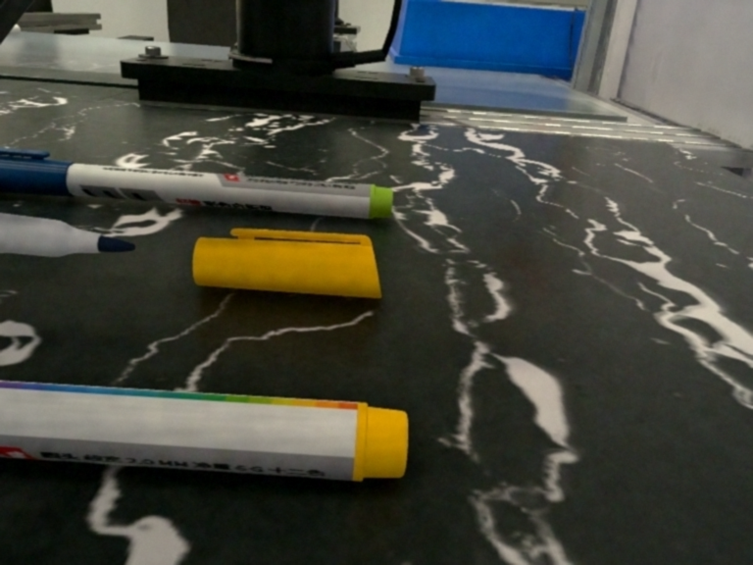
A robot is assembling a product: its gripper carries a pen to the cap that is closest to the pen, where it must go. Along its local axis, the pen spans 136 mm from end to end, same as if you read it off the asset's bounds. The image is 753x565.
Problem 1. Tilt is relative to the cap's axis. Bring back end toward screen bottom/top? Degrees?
Toward screen bottom, 3°
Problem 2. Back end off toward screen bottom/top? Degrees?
Toward screen top, 3°
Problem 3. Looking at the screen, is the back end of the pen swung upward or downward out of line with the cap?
upward
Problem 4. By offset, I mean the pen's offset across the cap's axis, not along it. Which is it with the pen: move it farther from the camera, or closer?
Move it farther from the camera, 6 mm.
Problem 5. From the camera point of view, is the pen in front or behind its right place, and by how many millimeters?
In front, 6 mm
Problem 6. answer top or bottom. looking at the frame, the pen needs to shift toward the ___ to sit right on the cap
bottom
